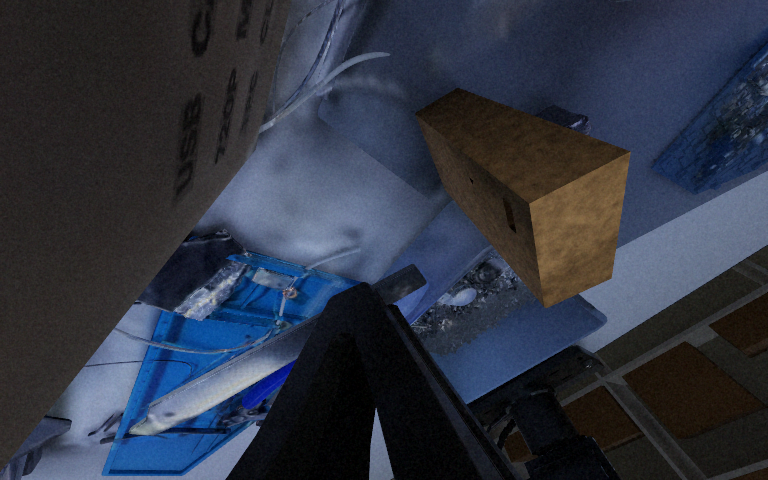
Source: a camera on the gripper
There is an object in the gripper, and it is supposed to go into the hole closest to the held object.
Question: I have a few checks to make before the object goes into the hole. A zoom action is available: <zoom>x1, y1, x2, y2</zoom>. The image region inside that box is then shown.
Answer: <zoom>350, 110, 590, 350</zoom>
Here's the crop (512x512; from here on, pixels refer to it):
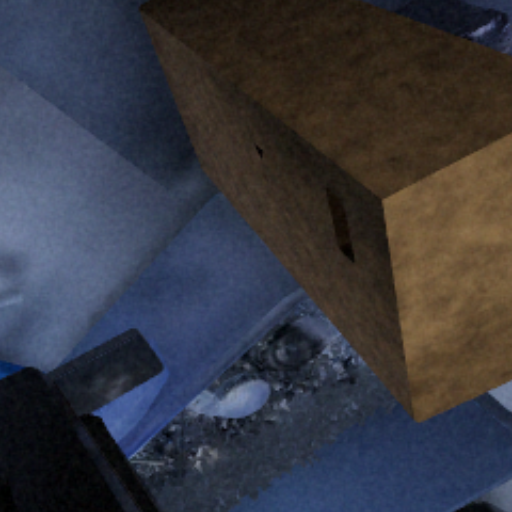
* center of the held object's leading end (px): (152, 348)
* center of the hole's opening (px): (340, 226)
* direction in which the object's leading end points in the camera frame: [0.86, -0.50, -0.14]
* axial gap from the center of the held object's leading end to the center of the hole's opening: 31 mm
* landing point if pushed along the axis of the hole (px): (361, 241)
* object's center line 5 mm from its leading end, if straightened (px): (120, 364)

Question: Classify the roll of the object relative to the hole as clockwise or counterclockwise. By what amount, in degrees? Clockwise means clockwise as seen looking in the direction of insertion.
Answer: counterclockwise, 1°

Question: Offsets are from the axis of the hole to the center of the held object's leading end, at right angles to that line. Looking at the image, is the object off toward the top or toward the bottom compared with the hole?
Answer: It's off toward the bottom of the image.

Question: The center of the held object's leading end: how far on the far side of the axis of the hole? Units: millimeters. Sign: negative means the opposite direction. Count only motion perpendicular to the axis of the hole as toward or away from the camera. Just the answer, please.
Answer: -4

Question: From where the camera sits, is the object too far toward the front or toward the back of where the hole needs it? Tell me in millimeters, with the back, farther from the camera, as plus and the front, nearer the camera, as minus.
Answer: -4 mm
